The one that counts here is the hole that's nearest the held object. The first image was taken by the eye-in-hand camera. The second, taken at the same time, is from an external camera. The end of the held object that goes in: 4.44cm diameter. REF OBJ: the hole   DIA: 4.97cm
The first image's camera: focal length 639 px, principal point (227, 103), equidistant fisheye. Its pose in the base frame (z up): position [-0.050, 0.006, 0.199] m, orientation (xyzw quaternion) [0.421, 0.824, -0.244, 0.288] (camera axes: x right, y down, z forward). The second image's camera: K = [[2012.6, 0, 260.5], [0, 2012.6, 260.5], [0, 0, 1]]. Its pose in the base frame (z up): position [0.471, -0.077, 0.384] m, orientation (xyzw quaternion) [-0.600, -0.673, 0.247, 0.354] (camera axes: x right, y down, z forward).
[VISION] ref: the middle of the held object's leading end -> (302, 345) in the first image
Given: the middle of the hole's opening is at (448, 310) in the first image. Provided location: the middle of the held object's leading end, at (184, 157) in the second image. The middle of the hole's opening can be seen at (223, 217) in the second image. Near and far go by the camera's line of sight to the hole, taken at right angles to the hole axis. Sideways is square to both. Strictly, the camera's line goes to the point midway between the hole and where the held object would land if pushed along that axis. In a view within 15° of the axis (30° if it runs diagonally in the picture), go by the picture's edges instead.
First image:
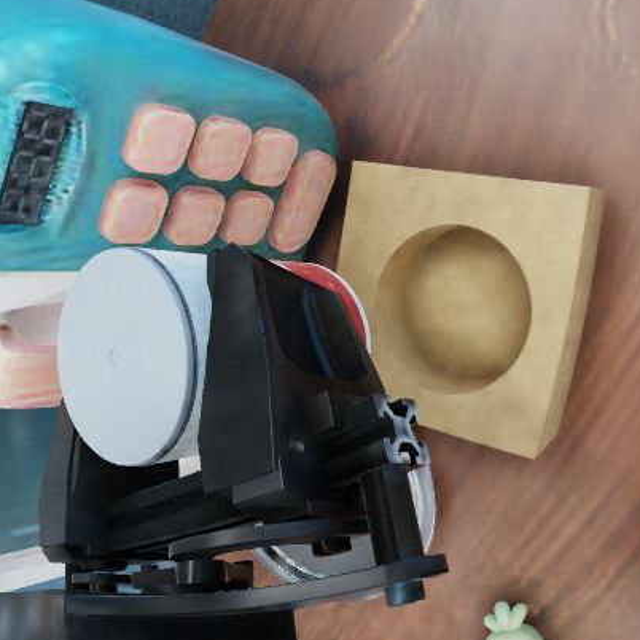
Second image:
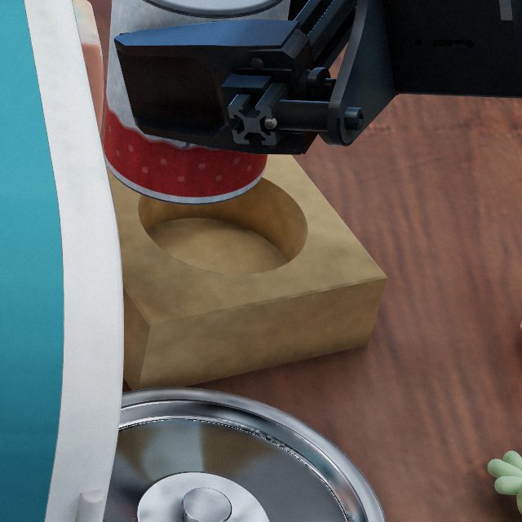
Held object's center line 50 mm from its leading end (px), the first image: (151, 355)
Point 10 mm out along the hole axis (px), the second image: (229, 190)
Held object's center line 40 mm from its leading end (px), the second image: (197, 30)
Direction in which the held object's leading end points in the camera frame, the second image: [-0.11, 0.78, 0.61]
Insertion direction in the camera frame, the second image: [-0.18, 0.76, 0.63]
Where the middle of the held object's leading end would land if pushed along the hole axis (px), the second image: (164, 257)
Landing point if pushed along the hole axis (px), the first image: (370, 329)
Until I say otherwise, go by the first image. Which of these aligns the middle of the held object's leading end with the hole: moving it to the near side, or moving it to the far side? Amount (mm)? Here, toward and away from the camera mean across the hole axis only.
Near side, 27 mm
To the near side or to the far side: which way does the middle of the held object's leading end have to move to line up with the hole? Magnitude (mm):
Near side, 27 mm
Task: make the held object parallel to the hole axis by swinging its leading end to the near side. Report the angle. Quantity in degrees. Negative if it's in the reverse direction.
-1
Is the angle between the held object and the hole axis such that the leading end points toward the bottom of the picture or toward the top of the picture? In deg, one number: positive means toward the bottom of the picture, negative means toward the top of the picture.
+4
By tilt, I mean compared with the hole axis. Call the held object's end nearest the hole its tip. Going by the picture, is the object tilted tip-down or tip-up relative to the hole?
tip-down
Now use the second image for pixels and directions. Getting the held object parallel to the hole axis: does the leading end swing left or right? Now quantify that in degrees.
Left, 4°
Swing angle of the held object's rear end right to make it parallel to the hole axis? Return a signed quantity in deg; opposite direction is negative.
+4
